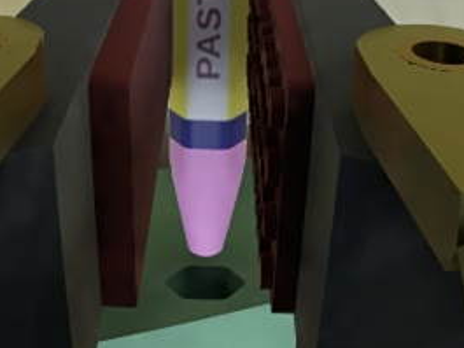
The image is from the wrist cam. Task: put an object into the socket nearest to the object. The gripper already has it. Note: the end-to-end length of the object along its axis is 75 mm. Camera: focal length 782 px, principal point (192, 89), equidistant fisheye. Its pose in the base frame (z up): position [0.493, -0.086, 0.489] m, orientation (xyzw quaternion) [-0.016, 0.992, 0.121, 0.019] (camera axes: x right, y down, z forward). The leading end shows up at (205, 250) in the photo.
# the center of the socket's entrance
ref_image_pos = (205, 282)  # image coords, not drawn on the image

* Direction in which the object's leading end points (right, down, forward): [-0.01, 0.95, 0.31]
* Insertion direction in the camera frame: [0.00, 0.97, 0.24]
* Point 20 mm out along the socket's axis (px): (206, 161)
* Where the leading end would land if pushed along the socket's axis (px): (205, 273)
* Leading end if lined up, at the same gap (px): (205, 259)

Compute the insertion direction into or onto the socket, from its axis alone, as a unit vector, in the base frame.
[-0.03, 1.00, 0.00]

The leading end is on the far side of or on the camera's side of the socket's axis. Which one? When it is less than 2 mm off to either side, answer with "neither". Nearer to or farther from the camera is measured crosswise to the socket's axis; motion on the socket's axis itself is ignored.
Far side

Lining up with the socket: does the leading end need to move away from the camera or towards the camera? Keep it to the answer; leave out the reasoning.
Towards

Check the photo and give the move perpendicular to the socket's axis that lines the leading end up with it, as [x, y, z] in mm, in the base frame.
[-0.1, 0.0, 3.1]

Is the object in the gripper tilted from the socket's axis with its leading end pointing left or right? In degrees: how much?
Left, 1°

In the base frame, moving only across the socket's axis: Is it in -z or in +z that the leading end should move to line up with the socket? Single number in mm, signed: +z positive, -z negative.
3.1

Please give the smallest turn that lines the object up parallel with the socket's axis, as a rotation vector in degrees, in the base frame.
[4, 0, 1]

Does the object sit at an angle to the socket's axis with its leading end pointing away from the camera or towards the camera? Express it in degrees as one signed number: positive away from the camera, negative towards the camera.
4

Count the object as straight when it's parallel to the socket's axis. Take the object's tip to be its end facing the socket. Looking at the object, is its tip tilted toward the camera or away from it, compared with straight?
away
